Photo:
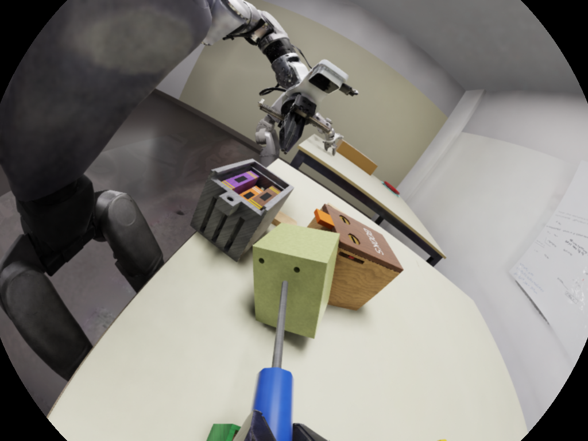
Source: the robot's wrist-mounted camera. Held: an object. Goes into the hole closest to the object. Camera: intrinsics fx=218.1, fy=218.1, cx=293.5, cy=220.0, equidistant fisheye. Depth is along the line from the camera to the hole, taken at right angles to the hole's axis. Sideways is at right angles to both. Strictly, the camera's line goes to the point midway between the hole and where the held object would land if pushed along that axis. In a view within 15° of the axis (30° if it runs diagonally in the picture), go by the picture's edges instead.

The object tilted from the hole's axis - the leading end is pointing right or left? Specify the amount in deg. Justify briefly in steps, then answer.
Leading end at [285, 281]
50 mm back along its center line: [280, 332]
If it were straight, that would be at [251, 328]
The difference has a component of 25.3 px right
At about 1.87 px/mm, that's 25.3 / 1.87 = 13.5 mm
Its rear end leans asin(13.5 / 50) = 16° that way, so its leading end points left
Answer: 16° left
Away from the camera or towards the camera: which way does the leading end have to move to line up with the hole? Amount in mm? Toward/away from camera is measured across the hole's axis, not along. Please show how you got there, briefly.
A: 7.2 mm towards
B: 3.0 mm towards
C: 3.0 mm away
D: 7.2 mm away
Leading end at [285, 281], hole at [296, 269]
Gap along the axis ≈ 15.9 mm
Pushed straight in, it lands at [292, 270]
Its miss has a component of 3.1 px away from the camera
Scale that way ≈ 1.04 px/mm
Offset = 3.1 / 1.04 = 3.0 mm
Answer: B
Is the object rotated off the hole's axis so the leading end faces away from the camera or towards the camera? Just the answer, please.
Away
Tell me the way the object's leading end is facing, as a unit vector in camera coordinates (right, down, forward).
[0.02, -0.30, 0.95]
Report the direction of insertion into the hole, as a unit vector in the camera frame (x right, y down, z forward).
[0.34, -0.30, 0.89]
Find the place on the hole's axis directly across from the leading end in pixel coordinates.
[289, 280]
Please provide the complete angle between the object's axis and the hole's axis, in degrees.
19
